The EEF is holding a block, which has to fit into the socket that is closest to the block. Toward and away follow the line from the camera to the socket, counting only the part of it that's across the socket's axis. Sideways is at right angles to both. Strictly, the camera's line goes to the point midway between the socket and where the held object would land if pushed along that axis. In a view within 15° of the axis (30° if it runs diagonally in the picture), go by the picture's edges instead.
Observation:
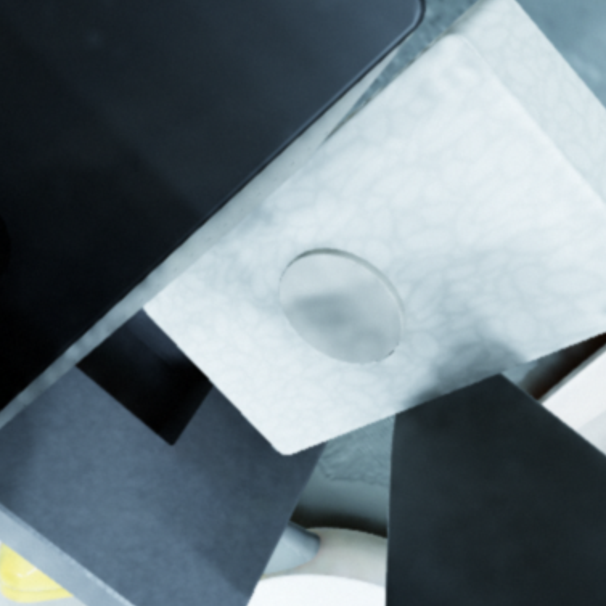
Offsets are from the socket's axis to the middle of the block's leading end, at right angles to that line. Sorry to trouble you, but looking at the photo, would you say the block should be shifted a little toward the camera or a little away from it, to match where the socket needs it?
toward
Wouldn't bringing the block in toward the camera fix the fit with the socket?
Yes
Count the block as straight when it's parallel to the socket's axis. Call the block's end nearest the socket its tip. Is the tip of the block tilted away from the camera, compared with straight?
No
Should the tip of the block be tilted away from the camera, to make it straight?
Yes
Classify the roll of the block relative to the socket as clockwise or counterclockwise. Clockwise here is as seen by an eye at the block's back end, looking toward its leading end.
clockwise
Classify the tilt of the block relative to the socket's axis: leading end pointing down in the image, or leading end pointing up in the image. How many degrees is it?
down, 3°
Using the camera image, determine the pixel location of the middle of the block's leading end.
(241, 346)
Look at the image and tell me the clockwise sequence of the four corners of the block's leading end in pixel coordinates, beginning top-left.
(137, 305), (204, 244), (330, 380), (282, 458)
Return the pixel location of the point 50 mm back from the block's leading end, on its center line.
(445, 217)
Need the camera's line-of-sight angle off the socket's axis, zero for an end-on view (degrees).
25°
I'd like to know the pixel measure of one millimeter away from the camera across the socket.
4.3
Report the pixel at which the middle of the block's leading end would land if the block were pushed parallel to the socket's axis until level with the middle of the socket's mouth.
(167, 382)
